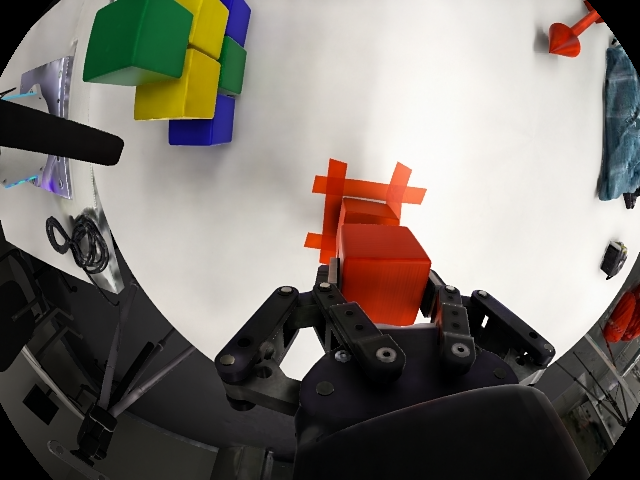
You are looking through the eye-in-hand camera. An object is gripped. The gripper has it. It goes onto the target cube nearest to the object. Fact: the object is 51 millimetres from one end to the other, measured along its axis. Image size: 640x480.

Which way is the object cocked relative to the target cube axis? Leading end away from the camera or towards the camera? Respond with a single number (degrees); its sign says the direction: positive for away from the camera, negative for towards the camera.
-0.4
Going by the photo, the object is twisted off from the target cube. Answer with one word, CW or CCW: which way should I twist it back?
CW
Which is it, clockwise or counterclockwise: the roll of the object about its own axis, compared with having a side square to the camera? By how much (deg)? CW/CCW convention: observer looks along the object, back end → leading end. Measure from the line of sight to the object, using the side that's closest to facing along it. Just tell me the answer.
19.8° clockwise
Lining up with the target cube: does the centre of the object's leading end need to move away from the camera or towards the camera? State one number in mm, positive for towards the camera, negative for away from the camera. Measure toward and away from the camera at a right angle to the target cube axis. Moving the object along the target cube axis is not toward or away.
-5.6
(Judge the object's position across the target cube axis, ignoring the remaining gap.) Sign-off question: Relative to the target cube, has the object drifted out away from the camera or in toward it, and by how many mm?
In toward the camera, 5.6 mm
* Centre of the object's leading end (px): (372, 255)
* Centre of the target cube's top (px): (368, 241)
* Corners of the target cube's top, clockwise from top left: (345, 210), (400, 219), (387, 268), (336, 261)
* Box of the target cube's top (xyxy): [336, 210, 400, 268]
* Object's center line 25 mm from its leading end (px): (377, 273)
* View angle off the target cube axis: 25.8°
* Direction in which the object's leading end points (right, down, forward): [0.06, -0.42, 0.91]
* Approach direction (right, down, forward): [0.05, -0.41, 0.91]
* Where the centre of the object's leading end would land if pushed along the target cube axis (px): (366, 235)
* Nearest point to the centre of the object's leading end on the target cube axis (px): (373, 261)
